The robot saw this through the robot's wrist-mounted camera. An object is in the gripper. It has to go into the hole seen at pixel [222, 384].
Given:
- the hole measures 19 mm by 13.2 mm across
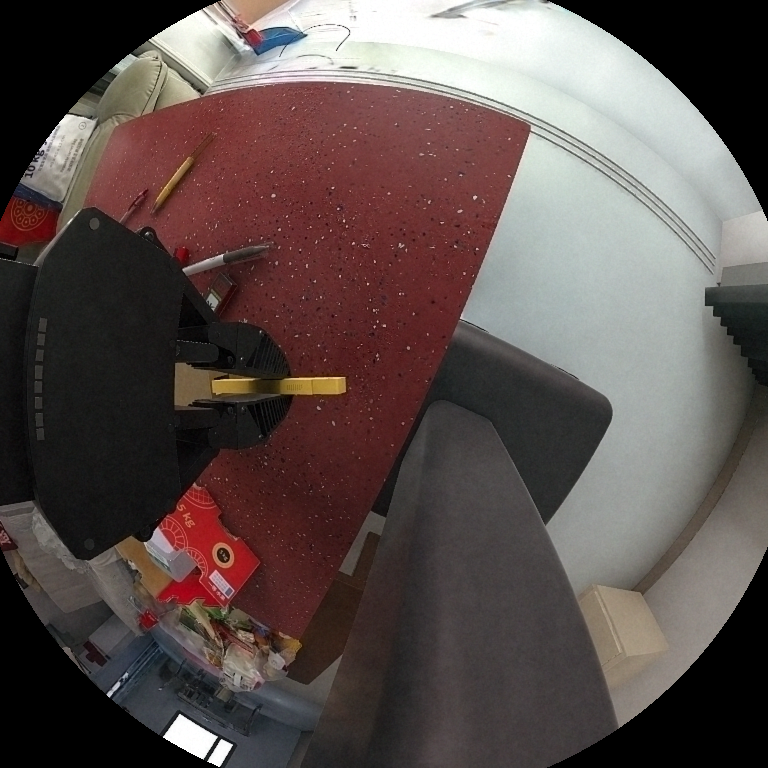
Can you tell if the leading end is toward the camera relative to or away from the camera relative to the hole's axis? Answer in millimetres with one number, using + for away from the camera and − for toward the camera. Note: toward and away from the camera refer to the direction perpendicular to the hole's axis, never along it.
-13

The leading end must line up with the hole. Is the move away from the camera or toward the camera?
away

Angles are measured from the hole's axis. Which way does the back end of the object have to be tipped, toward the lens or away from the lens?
Away from the lens

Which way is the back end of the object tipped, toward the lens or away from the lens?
Toward the lens

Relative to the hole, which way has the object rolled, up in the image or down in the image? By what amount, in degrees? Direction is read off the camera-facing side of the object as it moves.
up, 5°
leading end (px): (218, 385)
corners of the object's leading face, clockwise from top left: (211, 381), (225, 379), (225, 390), (212, 392)
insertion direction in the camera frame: [-0.98, 0.02, 0.18]
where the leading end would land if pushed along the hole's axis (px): (211, 385)
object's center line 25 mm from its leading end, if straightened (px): (243, 385)
